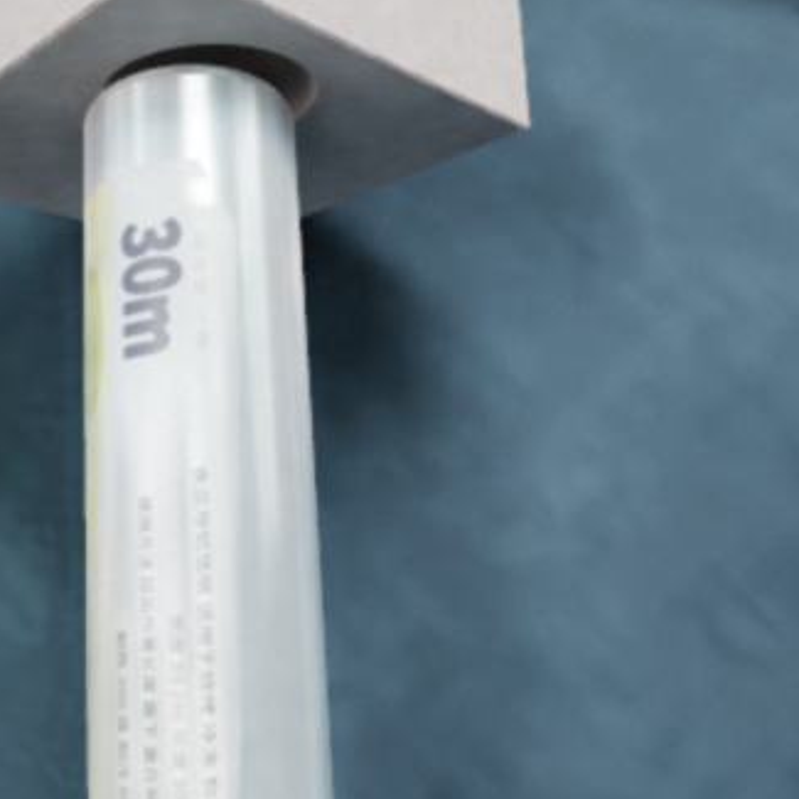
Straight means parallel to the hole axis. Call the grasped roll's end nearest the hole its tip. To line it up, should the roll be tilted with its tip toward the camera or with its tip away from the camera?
Tilt it 5° with its tip toward the camera.

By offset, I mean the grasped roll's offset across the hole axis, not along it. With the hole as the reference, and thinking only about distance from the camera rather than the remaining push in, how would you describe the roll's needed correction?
Closer to the camera

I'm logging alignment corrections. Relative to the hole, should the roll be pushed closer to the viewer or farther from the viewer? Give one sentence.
It should be pushed closer to the viewer.

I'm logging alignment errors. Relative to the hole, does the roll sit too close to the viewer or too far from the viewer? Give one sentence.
It sits too far from the viewer.

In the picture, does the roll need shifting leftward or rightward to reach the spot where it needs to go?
It needs shifting rightward.

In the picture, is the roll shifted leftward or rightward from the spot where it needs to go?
It's shifted leftward.

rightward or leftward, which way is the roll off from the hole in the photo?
leftward
